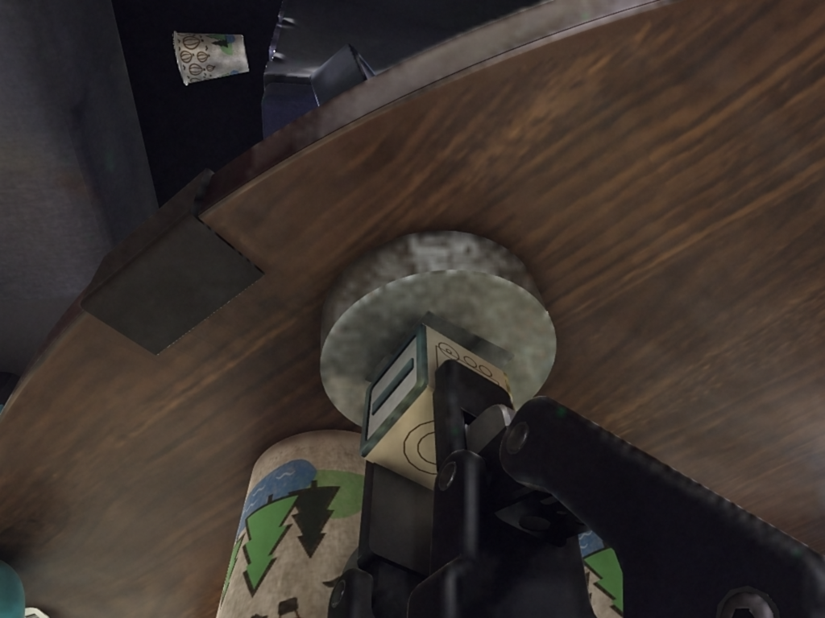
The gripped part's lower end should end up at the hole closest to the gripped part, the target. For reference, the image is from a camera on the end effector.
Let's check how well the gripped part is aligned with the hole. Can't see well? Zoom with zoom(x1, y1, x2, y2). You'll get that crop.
zoom(280, 190, 620, 530)
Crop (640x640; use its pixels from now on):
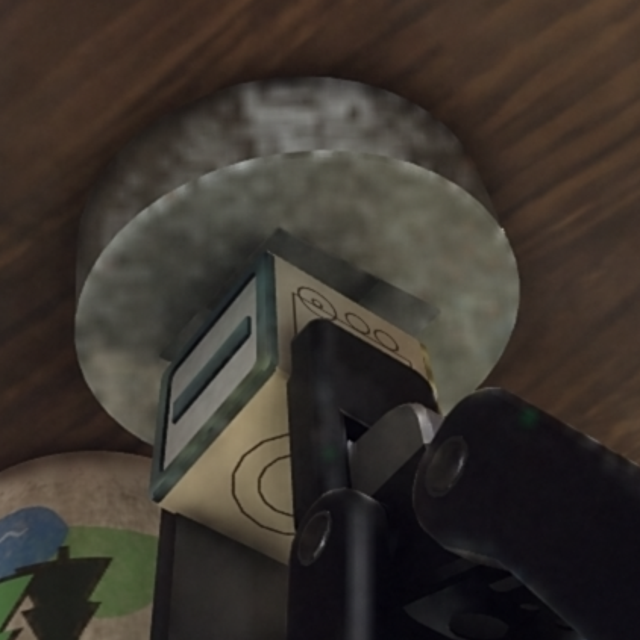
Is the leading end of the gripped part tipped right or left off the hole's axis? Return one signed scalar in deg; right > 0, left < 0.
4
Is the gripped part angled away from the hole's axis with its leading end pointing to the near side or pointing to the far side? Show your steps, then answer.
Leading end at (292, 358)
10 mm back along its center line: (294, 398)
If it were straight, that would be at (301, 406)
The difference has a component of 8.2 px to the near side
At about 4.33 px/mm, that's 8.2 / 4.33 = 1.9 mm
Its tail end leans asin(1.9 / 10) = 11° that way, so its leading end points to the far side
So: Far side
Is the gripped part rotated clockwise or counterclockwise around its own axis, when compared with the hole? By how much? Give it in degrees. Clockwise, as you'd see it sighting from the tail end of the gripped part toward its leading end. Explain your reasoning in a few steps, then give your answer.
Across its leading end, its midline runs from (211, 312) to (369, 403)
Matched to the hole, that would run from (212, 311) to (368, 404)
So it's rolled about 1° counterclockwise
So: Counterclockwise, 1 degree
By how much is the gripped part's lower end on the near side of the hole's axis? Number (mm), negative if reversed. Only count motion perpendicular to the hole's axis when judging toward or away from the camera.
0.4
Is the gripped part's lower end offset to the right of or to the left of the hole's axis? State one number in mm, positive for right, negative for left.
-2.0
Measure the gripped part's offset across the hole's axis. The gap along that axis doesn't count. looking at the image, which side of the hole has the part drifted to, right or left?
left
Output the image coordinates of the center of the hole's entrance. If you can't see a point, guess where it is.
(300, 333)
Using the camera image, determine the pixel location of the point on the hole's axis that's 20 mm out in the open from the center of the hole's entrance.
(318, 428)
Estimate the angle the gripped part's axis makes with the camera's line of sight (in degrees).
37 degrees
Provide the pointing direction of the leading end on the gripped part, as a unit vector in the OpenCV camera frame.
[0.00, -0.49, 0.87]
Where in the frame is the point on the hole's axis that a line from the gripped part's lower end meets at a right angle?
(305, 358)
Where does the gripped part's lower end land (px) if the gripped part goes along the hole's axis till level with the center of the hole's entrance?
(288, 334)
